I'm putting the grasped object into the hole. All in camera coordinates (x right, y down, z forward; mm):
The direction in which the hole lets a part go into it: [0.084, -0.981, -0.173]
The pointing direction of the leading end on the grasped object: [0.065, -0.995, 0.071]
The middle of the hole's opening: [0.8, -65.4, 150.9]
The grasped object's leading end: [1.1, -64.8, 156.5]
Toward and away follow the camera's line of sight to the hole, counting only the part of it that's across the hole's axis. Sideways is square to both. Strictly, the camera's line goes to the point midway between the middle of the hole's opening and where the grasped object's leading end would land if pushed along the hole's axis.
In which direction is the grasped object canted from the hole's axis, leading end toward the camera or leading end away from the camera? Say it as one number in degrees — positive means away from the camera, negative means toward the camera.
14.1
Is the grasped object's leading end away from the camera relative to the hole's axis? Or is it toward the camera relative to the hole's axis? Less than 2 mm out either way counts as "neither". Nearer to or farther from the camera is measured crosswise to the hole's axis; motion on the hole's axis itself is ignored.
Away
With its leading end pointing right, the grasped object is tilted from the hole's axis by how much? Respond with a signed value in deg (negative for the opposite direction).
-0.8
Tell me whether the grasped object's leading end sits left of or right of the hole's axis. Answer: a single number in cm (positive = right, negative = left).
0.05
